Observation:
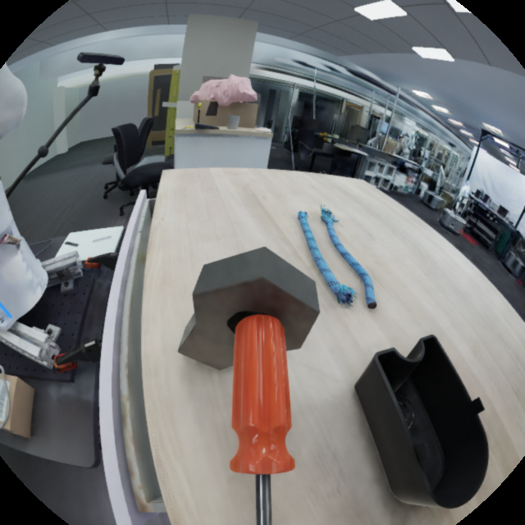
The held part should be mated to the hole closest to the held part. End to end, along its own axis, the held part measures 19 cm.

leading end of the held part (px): [259, 324]
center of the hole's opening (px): [252, 326]
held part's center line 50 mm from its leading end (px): [261, 405]
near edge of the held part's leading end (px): [261, 312]
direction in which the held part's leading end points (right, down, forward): [-0.02, -0.68, 0.73]
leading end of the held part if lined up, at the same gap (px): [251, 331]
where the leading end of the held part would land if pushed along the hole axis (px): [260, 318]
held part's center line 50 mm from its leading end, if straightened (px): [252, 403]
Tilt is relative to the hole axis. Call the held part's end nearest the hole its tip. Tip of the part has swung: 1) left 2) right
1
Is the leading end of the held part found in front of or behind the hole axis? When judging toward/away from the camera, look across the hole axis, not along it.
in front
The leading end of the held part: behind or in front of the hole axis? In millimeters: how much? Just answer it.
in front, 9 mm
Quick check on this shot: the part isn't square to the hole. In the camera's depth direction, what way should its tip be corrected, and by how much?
Away from the camera, 4°
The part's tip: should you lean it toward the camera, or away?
away
